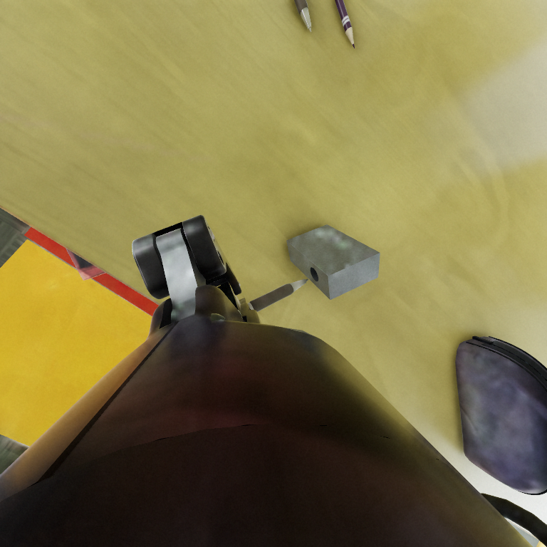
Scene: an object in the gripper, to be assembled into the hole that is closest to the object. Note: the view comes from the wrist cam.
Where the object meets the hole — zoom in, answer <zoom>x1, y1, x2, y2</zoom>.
<zoom>270, 240, 370, 340</zoom>
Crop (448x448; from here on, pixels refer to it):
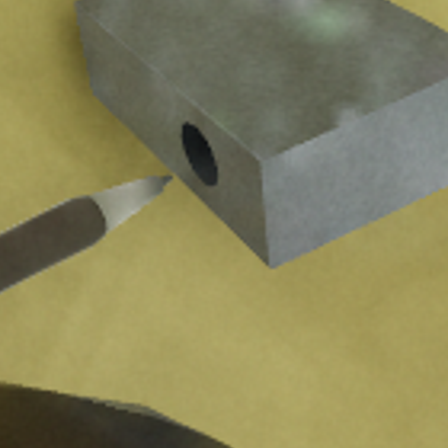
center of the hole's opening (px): [199, 154]
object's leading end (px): [171, 177]
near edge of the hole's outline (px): [211, 149]
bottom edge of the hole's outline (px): [213, 186]
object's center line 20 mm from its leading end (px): [88, 218]
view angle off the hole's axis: 69.0 degrees
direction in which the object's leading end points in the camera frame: [0.85, -0.39, 0.35]
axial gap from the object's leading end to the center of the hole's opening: 4.7 mm
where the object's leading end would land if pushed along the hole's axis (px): [191, 168]
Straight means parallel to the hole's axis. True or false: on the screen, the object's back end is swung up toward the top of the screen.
False
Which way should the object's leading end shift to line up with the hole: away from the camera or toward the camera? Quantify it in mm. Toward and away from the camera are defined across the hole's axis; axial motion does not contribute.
7.0 mm toward
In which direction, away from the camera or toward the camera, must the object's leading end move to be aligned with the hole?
toward
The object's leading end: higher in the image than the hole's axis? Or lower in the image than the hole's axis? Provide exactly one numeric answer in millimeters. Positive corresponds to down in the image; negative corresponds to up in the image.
1.8
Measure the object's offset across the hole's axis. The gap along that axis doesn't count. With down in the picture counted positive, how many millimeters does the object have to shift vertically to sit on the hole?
-1.8 mm
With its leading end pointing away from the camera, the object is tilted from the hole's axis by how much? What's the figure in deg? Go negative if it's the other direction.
8.8
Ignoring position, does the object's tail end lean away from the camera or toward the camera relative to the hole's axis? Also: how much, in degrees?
8.8 degrees toward
